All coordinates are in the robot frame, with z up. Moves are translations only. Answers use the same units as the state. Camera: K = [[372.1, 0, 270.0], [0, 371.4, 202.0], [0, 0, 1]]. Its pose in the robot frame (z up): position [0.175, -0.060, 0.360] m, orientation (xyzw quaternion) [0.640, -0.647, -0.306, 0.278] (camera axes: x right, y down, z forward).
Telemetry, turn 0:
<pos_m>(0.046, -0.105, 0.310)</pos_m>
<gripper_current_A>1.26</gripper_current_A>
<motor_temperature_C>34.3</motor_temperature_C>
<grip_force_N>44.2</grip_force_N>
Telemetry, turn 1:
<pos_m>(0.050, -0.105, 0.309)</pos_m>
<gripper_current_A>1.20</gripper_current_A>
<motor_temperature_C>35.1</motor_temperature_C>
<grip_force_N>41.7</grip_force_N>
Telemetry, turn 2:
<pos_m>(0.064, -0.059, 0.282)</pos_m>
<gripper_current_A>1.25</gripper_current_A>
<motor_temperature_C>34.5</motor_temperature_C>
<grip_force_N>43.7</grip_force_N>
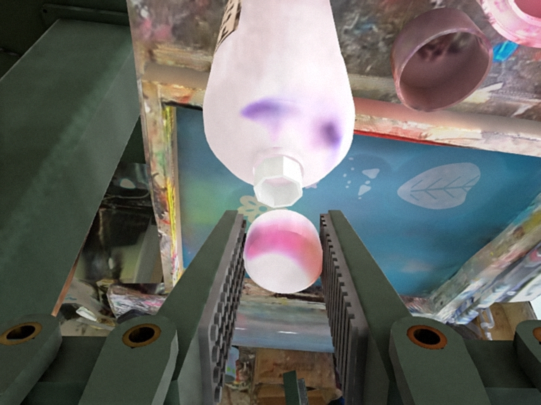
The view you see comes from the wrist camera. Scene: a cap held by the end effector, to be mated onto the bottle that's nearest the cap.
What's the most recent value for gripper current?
1.25 A

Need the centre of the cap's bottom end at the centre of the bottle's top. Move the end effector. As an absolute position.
(0.055, -0.056, 0.248)

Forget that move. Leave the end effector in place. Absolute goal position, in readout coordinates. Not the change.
(0.064, -0.059, 0.282)
